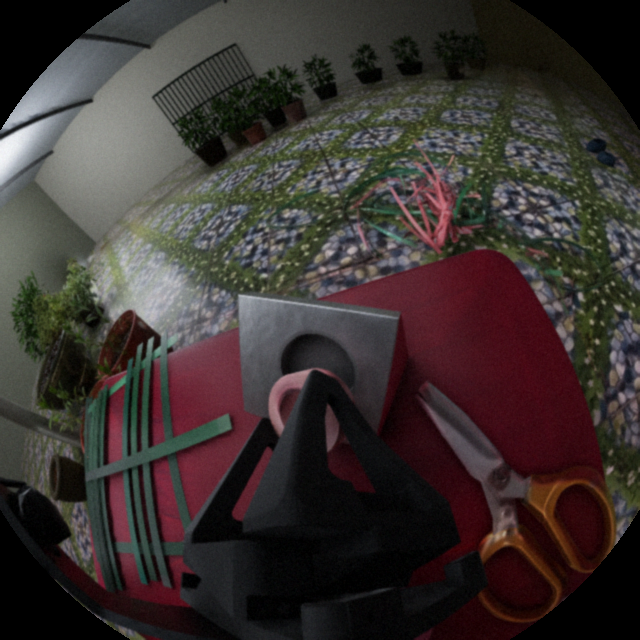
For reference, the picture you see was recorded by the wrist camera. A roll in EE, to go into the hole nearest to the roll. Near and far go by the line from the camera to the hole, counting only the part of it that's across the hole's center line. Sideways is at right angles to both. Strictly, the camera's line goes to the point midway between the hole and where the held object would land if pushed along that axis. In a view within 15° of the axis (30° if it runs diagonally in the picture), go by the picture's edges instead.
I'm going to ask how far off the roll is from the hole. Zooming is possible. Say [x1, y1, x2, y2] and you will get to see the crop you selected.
[250, 320, 420, 490]
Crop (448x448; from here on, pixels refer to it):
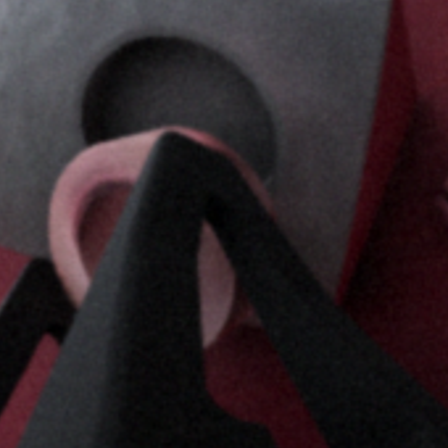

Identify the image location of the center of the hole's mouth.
(174, 136)

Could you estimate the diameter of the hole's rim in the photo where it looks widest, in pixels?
209 px

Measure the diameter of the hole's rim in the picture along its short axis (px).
174 px

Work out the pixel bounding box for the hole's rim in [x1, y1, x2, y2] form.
[81, 36, 276, 225]

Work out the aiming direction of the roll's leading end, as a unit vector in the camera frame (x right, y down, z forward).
[0.56, 0.01, 0.83]

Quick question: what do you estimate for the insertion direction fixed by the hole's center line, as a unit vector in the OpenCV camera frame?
[0.35, -0.24, 0.90]

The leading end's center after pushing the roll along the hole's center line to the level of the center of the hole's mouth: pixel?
(206, 199)

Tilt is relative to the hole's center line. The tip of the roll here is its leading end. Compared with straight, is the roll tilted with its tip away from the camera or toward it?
It's tilted with its tip away from the camera.

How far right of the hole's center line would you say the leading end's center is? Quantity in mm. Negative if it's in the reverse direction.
+14.3

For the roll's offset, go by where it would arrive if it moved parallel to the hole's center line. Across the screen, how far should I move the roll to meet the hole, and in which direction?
14.3 mm to the left

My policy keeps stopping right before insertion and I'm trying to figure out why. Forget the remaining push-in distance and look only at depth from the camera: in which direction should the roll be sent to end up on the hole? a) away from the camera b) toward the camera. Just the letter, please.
b

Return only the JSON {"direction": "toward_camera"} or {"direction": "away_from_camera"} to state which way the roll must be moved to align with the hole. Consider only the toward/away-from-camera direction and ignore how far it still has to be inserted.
{"direction": "toward_camera"}
